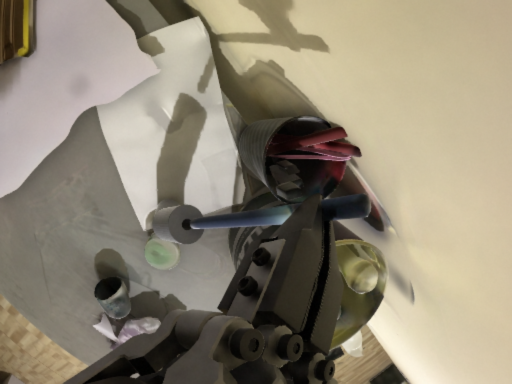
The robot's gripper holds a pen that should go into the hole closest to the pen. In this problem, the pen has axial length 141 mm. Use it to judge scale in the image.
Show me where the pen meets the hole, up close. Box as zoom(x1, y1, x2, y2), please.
zoom(140, 180, 240, 280)
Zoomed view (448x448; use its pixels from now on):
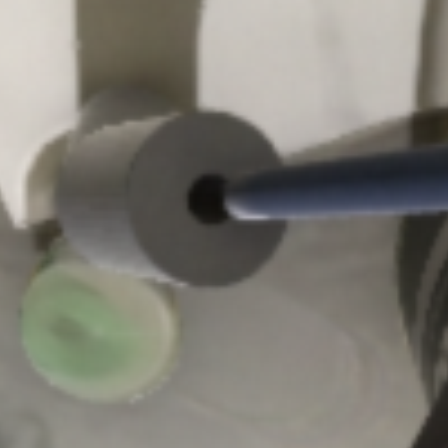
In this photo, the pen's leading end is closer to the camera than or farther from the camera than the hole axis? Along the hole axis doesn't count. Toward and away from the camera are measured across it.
Farther
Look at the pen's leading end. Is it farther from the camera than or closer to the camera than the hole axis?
Farther
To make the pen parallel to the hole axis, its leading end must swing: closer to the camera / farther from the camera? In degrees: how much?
1 degree farther
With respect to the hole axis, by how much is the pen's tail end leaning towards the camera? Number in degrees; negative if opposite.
-1
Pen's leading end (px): (243, 195)
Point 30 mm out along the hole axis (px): (281, 200)
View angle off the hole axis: 22 degrees
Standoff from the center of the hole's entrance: 10.3 mm
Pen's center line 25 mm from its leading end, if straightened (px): (306, 195)
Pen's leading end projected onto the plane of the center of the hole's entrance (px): (221, 195)
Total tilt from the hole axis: 2 degrees
